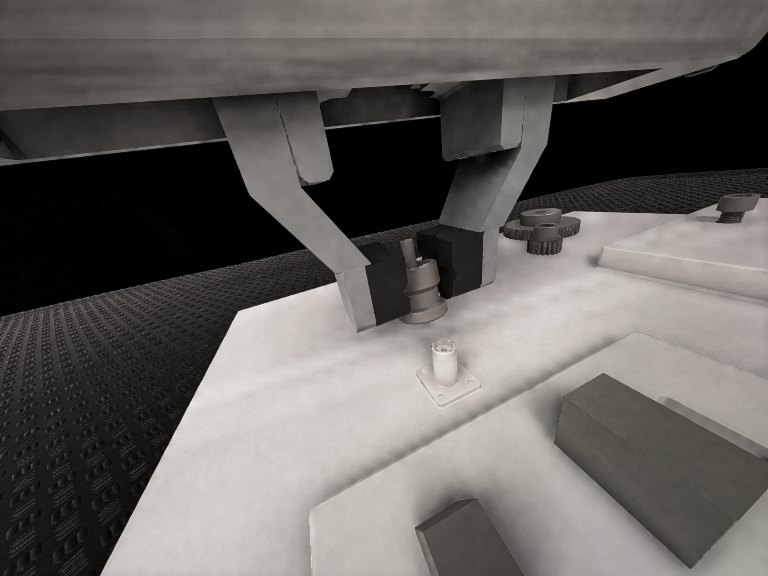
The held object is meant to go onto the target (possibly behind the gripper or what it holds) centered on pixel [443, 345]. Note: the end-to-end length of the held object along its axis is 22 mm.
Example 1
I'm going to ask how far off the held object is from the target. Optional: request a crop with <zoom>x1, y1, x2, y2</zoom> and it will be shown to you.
<zoom>340, 200, 560, 420</zoom>
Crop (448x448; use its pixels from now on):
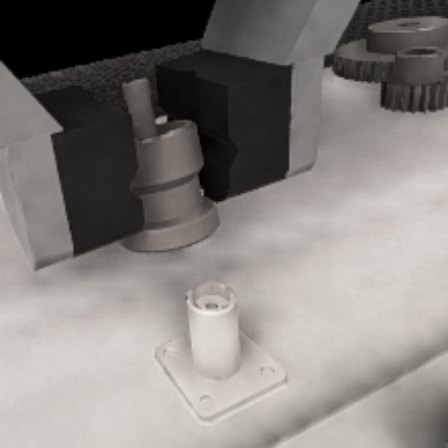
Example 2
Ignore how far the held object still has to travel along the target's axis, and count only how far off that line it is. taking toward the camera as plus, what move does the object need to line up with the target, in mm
-6 mm
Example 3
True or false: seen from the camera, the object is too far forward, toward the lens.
True
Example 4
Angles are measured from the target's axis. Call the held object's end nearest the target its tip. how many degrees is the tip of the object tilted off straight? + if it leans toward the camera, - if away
+11°
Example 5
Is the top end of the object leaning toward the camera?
No
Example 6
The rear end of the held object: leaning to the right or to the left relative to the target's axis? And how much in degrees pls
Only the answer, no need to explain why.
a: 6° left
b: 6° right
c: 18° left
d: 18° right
a
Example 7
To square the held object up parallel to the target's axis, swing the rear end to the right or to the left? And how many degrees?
Right, 6°
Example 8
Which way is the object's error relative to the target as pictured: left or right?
Left
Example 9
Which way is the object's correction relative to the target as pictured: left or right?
Right
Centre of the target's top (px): [210, 296]
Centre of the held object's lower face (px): [168, 232]
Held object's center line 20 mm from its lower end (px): [138, 96]
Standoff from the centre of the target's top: 17 mm
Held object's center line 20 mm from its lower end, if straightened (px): [151, 99]
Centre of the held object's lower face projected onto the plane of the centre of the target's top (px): [180, 323]
